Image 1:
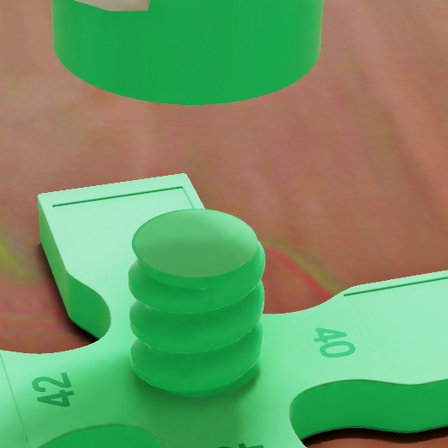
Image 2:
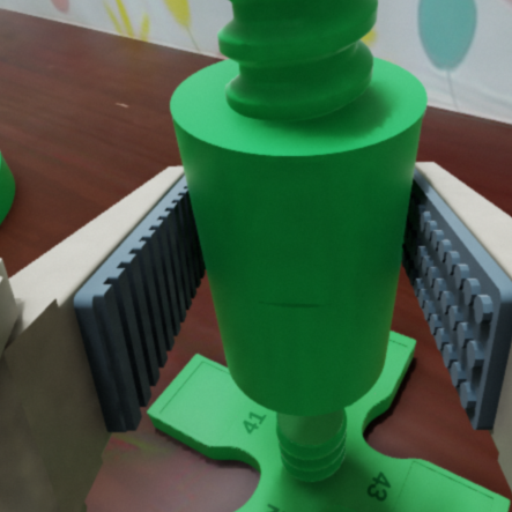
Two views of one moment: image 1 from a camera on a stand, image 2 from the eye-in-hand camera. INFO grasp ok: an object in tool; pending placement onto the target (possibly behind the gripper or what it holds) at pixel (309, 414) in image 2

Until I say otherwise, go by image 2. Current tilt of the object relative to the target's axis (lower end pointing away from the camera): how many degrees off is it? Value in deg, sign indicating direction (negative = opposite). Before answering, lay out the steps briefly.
Lower end at (305, 344)
50 mm back along its center line: (300, 180)
If it were straight, that would be at (295, 182)
The difference has a component of 1.3 px away from the camera
At about 2.9 px/mm, that's 1.3 / 2.9 = 0.4 mm
Its upper end leans asin(0.4 / 50) = 0° that way
Answer: 0
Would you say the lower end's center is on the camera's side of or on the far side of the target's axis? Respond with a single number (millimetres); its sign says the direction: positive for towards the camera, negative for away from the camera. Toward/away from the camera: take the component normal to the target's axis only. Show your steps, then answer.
Image 2: lower end at (305, 344), target at (309, 414)
Image 1: lower end at (187, 40), target at (195, 241)
Let g be the gap along the axis, d the offset away from image 2's camera, and s the offset to the right in image 2
s ≈ 0.2 mm
In image 2 it looks 17.7 mm out along the axis: 0.5 g + 0.87 d = 17.7
In image 1 it looks 31.7 mm out along the axis: 0.84 g + 0.4 d - 0.37 s = 31.7
Solving: g = 38.7 mm, d = -1.9 mm
Answer: 1.9
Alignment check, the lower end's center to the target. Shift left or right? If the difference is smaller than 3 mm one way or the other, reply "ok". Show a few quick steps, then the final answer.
Lower end at (305, 344), target at (309, 414)
Gap along the axis ≈ 38.9 mm
Pushed straight on, it lands at (310, 419)
Its miss has a component of 0.5 px right
Scale that way ≈ 3.1 px/mm
Offset = 0.5 / 3.1 = 0.2 mm
Answer: ok
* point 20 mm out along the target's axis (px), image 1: (195, 139)
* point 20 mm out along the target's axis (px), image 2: (307, 379)
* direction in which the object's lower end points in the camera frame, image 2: [0.02, 0.72, 0.69]
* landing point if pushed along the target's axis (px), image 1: (188, 246)
